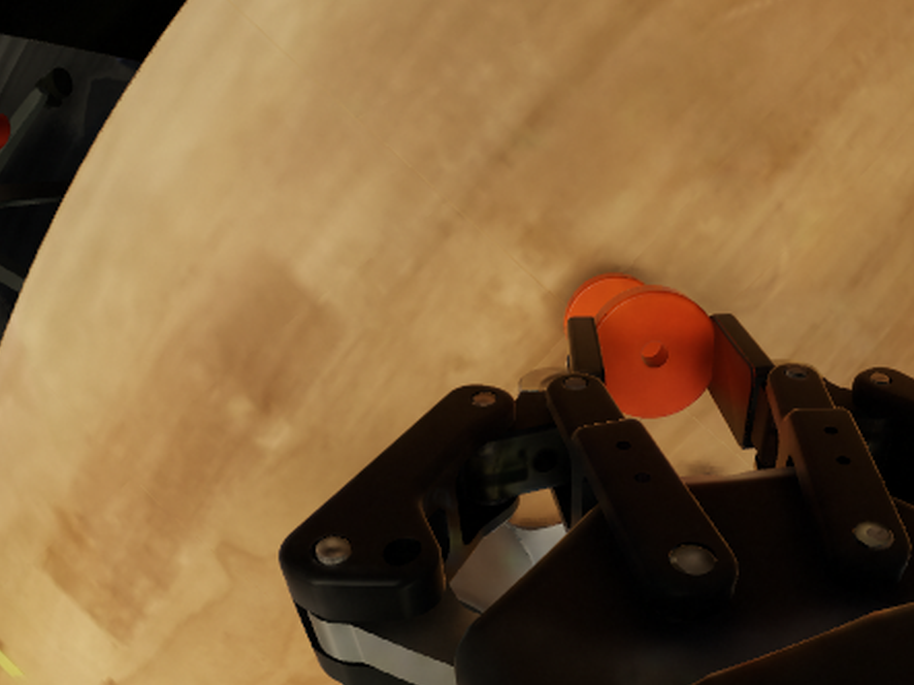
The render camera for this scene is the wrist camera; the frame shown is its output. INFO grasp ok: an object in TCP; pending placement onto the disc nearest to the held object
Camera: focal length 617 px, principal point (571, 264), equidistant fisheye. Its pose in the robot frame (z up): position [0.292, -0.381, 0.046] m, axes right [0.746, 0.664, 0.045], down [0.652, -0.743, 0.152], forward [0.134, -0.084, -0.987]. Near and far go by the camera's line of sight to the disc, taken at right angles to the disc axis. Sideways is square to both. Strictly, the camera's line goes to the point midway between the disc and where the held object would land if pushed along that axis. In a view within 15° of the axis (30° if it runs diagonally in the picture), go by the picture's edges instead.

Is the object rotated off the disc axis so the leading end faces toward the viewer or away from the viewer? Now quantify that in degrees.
Toward, 0.3°
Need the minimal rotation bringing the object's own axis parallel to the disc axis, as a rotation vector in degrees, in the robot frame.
[0, 0, 0]
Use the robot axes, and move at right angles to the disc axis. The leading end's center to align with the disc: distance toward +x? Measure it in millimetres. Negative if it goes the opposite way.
0
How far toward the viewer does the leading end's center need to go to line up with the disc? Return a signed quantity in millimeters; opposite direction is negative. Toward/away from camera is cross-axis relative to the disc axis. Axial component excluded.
-3
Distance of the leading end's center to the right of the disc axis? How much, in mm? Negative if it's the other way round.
6
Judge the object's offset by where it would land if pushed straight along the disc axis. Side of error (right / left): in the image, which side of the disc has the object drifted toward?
Right
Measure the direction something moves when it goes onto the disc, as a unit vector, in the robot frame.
[0.00, 0.00, -1.00]
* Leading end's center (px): (648, 346)
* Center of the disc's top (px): (616, 327)
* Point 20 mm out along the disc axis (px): (623, 343)
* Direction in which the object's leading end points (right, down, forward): [-0.05, -0.15, 0.99]
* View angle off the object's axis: 19.4°
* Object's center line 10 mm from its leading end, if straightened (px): (654, 357)
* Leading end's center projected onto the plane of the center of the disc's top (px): (628, 312)
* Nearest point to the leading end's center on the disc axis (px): (633, 365)
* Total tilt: 0.5°
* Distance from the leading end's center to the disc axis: 7 mm
